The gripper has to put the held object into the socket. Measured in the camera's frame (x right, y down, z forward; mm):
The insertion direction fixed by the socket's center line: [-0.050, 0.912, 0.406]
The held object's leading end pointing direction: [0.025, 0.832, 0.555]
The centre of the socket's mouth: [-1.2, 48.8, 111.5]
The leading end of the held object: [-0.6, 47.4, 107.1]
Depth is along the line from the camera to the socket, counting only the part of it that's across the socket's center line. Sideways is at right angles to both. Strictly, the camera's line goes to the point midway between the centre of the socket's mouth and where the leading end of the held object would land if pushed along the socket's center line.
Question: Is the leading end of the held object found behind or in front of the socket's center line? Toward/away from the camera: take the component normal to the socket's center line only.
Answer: in front
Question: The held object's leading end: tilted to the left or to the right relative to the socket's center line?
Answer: right
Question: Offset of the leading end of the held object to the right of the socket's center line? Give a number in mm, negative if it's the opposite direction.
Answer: 0.6
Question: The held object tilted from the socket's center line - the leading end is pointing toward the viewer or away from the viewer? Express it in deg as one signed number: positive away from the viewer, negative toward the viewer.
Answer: 10
